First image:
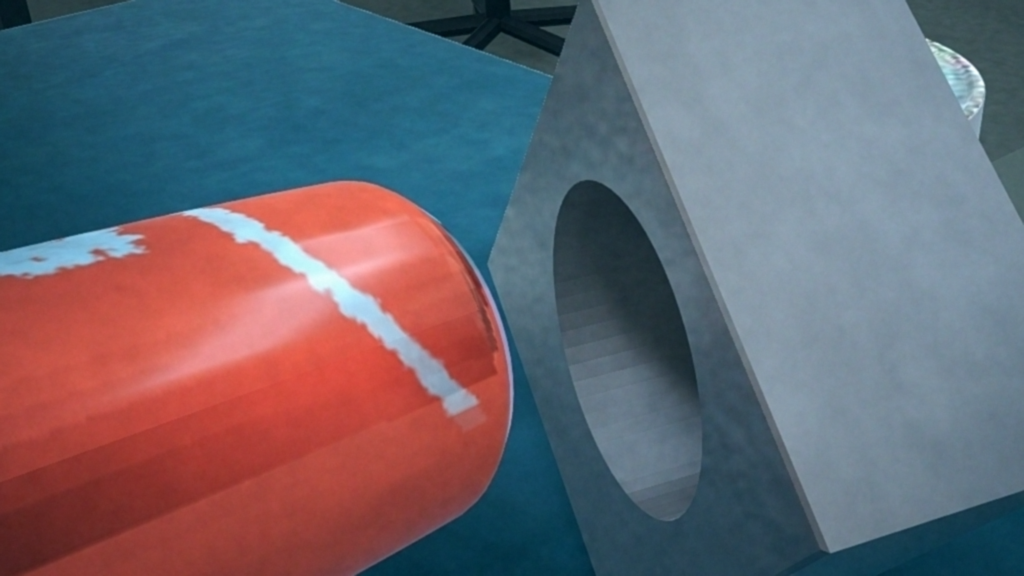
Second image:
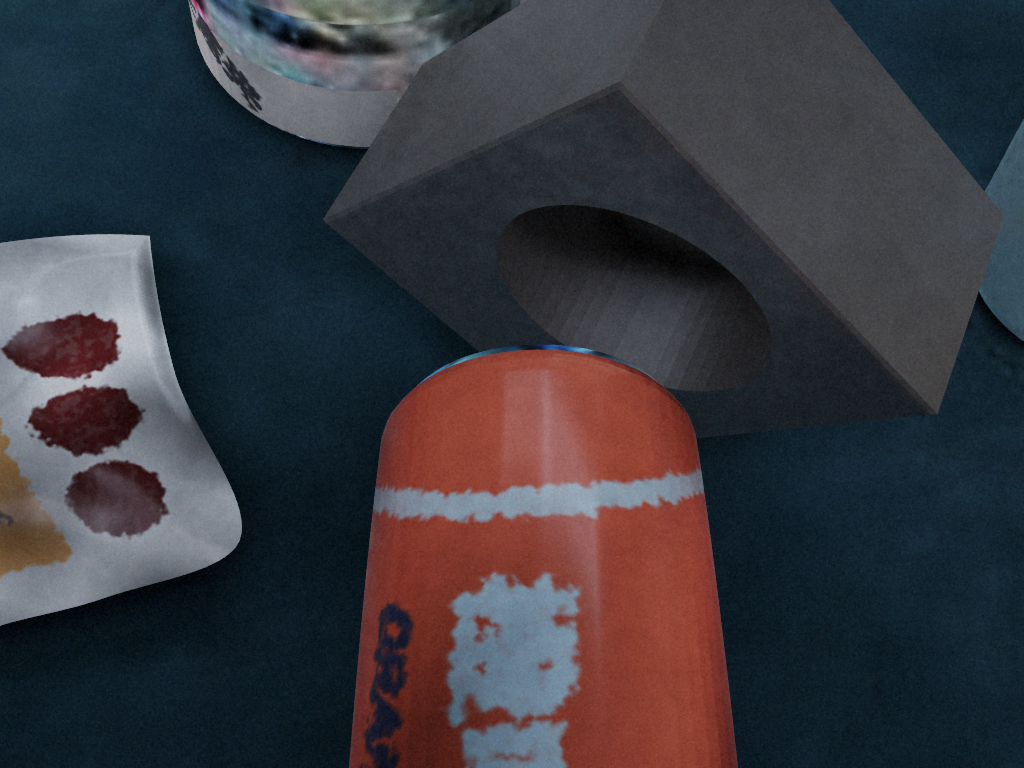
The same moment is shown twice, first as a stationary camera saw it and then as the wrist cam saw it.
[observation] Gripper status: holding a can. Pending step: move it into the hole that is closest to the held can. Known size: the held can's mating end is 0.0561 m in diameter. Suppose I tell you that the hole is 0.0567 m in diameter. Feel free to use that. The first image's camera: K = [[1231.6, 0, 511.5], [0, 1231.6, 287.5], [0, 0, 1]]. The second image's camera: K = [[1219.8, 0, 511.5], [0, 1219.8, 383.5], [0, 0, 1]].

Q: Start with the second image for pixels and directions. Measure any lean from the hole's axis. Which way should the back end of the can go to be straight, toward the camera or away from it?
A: Away from the camera, by 13°.

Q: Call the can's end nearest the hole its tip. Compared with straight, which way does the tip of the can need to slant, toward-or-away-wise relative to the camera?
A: Toward the camera

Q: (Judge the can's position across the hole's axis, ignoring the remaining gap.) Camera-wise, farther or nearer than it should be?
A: Nearer

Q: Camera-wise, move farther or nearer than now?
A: Farther

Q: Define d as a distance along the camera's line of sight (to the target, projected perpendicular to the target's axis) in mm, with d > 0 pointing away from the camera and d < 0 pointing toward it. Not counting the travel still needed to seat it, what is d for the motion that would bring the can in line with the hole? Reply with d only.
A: 7.4

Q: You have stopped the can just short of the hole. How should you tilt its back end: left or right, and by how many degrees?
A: Left, 23°

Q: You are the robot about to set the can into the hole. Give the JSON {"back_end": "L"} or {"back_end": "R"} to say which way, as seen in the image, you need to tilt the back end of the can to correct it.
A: {"back_end": "L"}

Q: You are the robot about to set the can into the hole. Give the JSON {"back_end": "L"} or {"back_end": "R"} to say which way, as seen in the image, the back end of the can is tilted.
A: {"back_end": "R"}

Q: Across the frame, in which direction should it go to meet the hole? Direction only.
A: right

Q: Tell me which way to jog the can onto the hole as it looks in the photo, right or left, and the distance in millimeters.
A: Right, 5.3 millimeters

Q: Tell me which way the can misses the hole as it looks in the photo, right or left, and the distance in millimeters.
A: Left, 5.3 millimeters
